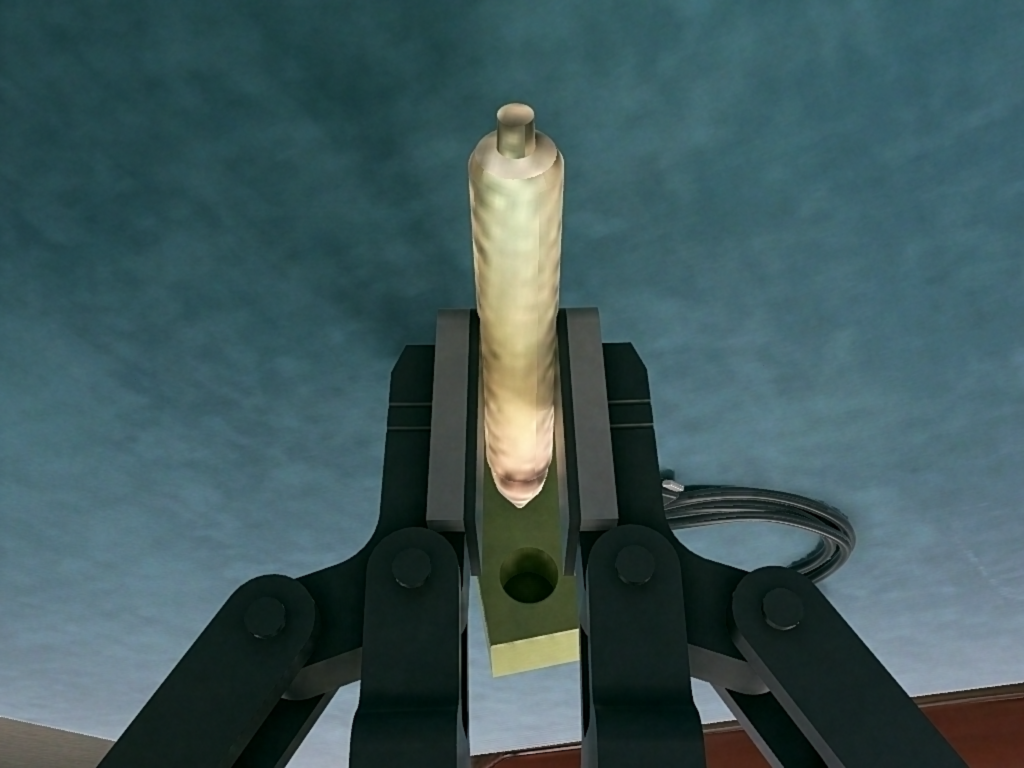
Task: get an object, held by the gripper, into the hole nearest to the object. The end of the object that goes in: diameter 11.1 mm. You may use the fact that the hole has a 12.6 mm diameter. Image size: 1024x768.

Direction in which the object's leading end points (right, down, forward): [0.01, 0.60, 0.80]
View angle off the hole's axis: 21°
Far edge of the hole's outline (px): [529, 547]
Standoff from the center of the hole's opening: 14 mm
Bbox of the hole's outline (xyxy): [499, 547, 558, 603]
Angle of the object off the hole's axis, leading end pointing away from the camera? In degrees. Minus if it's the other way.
-5
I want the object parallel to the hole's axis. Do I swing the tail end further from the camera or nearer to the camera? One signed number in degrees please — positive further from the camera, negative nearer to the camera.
-5
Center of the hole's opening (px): [528, 574]
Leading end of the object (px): [519, 504]
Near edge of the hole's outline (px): [528, 603]
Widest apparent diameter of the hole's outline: 59 px
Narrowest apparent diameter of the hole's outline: 56 px
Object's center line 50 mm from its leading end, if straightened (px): [520, 374]
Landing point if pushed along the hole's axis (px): [519, 530]
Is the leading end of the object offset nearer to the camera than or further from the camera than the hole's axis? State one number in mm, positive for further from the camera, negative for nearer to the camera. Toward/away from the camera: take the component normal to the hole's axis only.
10
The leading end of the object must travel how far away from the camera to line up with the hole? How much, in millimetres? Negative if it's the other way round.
-10
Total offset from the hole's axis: 10 mm
